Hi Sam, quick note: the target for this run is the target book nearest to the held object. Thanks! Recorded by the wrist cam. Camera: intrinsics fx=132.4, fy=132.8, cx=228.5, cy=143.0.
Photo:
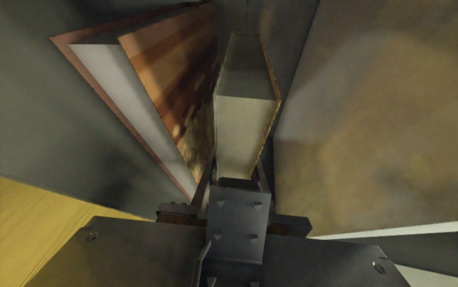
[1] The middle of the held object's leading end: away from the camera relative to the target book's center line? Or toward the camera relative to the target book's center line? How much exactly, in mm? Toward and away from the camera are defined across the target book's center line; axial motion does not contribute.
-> Hard to tell from this view: probably between 5 mm away and 30 mm away. I'd look again from closer, or from another side.
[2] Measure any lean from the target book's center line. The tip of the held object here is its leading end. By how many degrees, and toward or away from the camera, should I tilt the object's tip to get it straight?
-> 7.0 degrees, away from the camera.
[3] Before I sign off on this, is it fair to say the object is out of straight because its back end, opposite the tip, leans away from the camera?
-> Yes
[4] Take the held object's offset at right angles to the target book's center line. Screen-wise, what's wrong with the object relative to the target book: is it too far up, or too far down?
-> It's too far down on the screen.
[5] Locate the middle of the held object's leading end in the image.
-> x=223, y=133
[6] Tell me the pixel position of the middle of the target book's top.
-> x=211, y=127
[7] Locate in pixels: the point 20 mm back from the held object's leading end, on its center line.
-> x=235, y=134
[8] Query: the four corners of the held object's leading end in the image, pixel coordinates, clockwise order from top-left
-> x=232, y=30, x=226, y=141, x=217, y=206, x=212, y=93
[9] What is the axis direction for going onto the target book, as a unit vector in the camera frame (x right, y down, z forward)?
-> [-0.98, -0.11, 0.14]
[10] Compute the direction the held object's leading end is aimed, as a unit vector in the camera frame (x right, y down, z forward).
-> [-1.00, -0.10, 0.01]
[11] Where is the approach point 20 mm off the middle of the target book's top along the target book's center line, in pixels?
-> x=223, y=128
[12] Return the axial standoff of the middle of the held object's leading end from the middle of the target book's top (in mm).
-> 19 mm
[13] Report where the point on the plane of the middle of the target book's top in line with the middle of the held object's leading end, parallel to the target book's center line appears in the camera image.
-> x=212, y=132
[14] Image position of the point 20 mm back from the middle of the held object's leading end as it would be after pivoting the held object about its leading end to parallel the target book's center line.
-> x=235, y=134
